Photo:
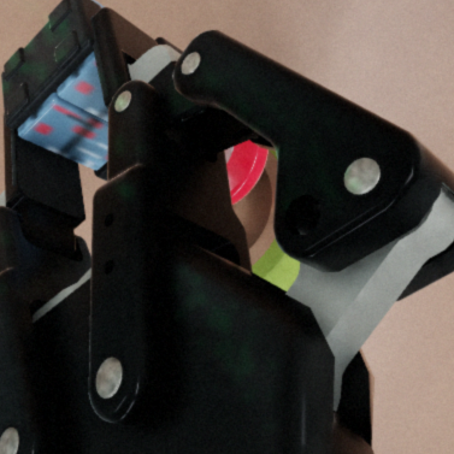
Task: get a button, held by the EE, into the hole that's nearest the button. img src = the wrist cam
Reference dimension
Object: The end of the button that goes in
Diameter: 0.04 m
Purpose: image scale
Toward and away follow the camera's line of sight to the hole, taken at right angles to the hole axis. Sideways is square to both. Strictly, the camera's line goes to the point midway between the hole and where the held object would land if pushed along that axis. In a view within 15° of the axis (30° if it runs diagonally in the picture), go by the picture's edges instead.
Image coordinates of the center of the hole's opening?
(219, 205)
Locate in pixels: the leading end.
(227, 159)
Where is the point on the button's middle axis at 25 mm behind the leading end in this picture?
(179, 133)
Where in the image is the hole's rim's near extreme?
(261, 233)
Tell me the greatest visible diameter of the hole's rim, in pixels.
120 px
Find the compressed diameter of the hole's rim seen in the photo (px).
95 px
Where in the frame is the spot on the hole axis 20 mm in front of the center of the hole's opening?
(187, 188)
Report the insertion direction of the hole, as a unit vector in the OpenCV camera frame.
[0.58, 0.38, 0.72]
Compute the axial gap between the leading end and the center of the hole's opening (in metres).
0.009 m
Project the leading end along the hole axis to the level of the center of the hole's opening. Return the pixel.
(241, 168)
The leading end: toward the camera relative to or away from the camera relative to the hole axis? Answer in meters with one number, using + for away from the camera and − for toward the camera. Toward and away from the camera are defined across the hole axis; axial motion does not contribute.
0.000
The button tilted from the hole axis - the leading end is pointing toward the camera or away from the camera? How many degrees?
Toward, 6°
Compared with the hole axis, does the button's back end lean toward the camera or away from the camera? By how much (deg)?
Away, 6°
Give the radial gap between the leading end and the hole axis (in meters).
0.016 m
